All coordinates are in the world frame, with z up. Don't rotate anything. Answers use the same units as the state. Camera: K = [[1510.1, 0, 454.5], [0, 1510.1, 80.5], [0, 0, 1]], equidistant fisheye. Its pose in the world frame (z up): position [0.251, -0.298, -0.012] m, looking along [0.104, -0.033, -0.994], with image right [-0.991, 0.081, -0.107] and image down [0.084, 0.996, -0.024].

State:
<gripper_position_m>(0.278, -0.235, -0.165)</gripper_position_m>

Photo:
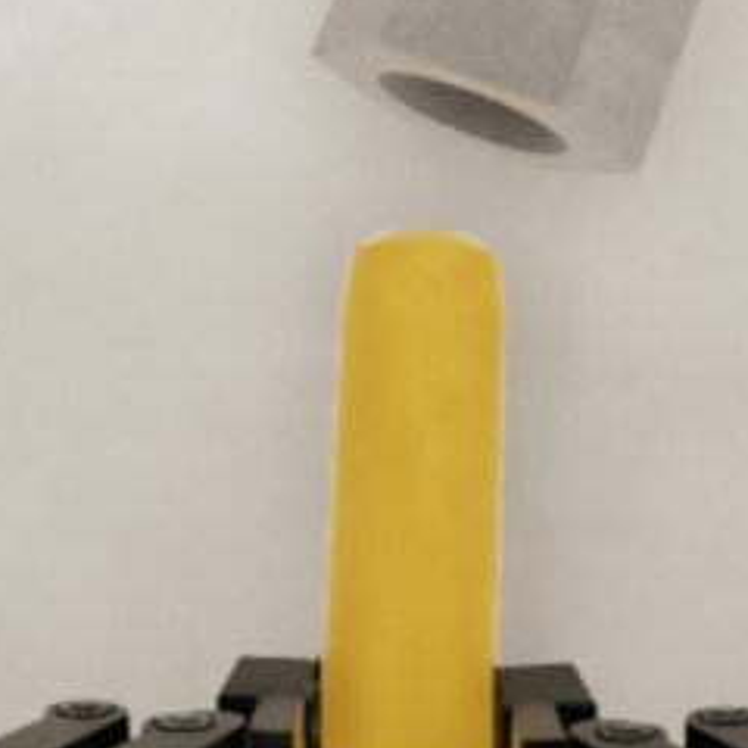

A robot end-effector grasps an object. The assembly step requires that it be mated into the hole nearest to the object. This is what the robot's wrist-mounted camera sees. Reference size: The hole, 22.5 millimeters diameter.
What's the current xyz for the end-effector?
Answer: (0.278, -0.235, -0.165)

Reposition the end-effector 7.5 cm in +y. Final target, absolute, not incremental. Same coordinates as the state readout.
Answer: (0.278, -0.160, -0.165)
